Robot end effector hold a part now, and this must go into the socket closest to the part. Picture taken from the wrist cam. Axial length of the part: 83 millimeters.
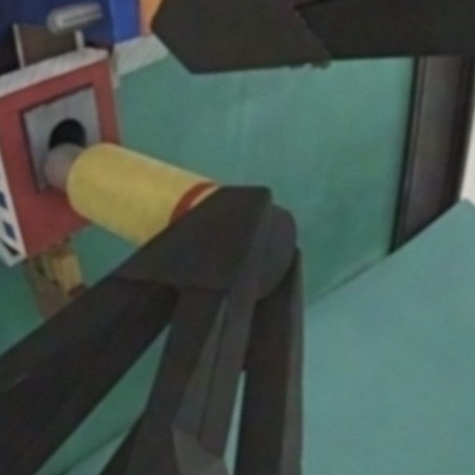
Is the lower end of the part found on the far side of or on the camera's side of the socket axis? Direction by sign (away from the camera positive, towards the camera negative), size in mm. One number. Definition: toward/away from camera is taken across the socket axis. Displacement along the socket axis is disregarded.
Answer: -0.2
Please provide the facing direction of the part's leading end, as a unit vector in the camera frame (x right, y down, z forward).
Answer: [-0.70, -0.30, 0.65]
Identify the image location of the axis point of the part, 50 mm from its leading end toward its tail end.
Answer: [166, 210]
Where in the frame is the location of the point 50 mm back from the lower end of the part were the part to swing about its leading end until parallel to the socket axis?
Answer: [169, 211]
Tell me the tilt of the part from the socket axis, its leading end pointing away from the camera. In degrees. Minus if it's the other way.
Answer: 1
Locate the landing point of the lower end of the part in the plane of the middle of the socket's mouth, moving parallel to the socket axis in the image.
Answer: [58, 162]
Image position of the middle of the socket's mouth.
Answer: [67, 141]
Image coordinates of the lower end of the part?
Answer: [59, 163]
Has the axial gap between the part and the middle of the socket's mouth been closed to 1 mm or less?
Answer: Yes
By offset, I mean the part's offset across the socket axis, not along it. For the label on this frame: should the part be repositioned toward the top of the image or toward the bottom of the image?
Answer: Top
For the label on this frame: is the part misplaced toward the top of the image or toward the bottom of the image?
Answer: Bottom
